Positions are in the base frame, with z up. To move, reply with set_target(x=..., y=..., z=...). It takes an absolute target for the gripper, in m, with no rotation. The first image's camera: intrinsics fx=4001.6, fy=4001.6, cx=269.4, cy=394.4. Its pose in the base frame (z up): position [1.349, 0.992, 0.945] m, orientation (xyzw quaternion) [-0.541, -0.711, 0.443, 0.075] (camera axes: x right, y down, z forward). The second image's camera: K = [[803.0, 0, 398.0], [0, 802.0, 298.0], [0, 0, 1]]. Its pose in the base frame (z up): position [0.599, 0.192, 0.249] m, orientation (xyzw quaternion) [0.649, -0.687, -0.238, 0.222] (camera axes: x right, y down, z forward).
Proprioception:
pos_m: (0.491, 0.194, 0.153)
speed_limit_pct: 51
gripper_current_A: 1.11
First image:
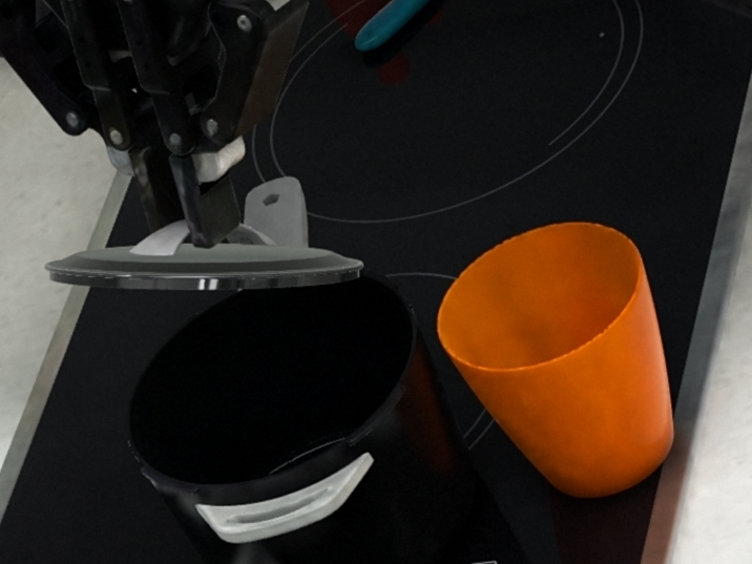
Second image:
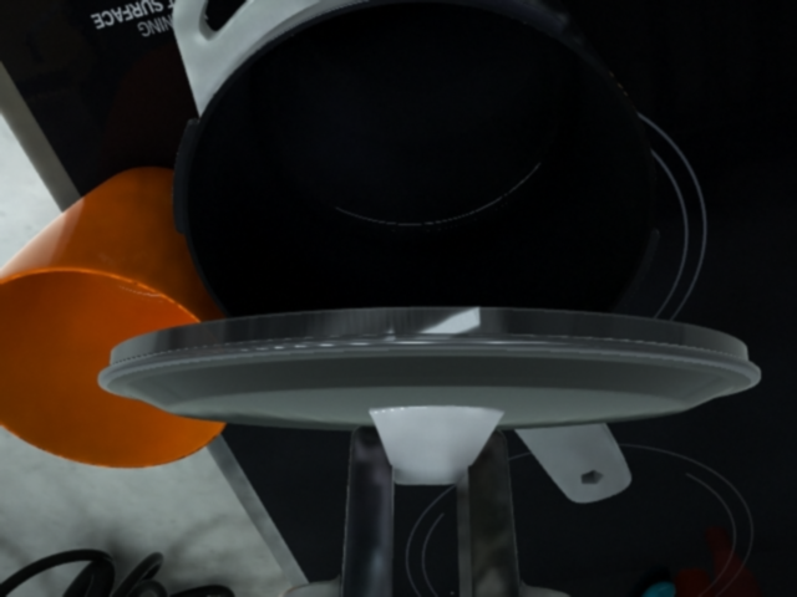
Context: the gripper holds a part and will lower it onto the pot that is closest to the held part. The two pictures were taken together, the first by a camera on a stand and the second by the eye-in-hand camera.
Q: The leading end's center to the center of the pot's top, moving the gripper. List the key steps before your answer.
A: Now at (0.491, 0.194, 0.153)
Move by (-0.006, 0.001, -0.055)
x: 0.491 - 0.006 = 0.485
y: 0.194 + 0.001 = 0.195
z: 0.153 - 0.055 = 0.098
Answer: set_target(x=0.485, y=0.195, z=0.098)
